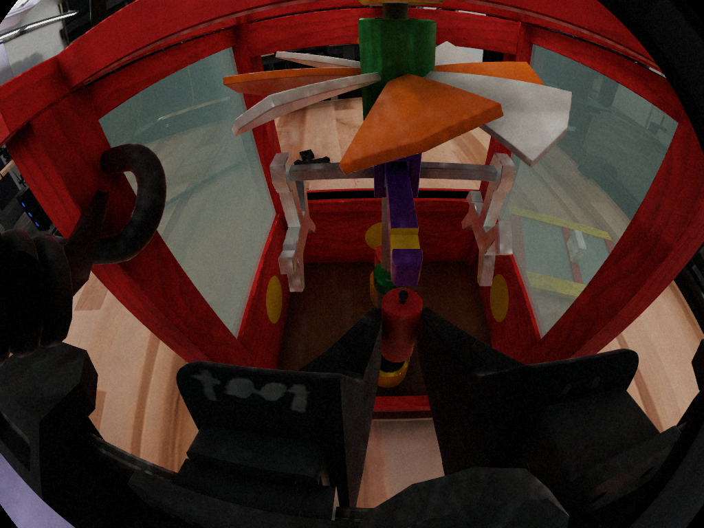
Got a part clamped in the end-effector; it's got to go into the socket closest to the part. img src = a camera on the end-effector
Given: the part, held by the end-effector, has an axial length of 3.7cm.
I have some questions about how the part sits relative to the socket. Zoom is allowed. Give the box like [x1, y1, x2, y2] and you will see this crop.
[320, 250, 470, 400]
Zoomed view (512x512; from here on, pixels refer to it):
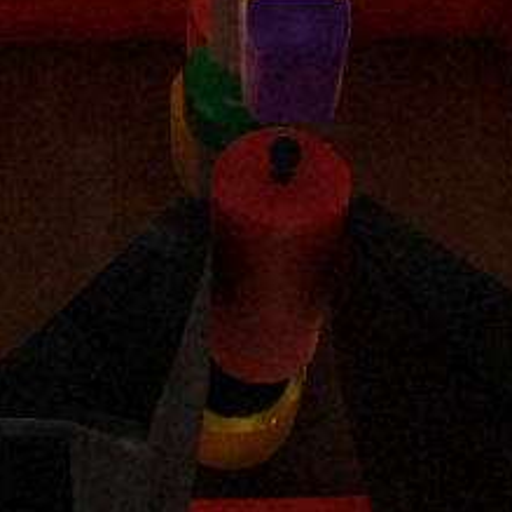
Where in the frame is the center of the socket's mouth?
(235, 365)
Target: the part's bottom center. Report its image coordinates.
(261, 336)
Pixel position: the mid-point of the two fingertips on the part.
(268, 244)
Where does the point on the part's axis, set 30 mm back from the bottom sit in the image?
(280, 188)
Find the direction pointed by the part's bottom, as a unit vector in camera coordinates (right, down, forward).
[0.05, 0.72, 0.69]
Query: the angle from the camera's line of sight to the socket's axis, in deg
23°
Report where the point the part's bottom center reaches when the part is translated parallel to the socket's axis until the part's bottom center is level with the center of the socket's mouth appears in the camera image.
(253, 385)
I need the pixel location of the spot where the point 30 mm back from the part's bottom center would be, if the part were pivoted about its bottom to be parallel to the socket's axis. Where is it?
(278, 213)
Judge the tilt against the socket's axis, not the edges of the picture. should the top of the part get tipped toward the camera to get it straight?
yes
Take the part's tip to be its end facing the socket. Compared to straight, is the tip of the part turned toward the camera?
Yes
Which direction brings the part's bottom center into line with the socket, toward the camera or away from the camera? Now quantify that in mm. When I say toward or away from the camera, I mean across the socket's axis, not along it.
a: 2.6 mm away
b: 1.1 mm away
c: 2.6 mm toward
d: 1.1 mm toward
a
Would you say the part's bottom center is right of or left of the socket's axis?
right
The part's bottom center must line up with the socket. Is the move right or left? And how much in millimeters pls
left, 2.8 mm
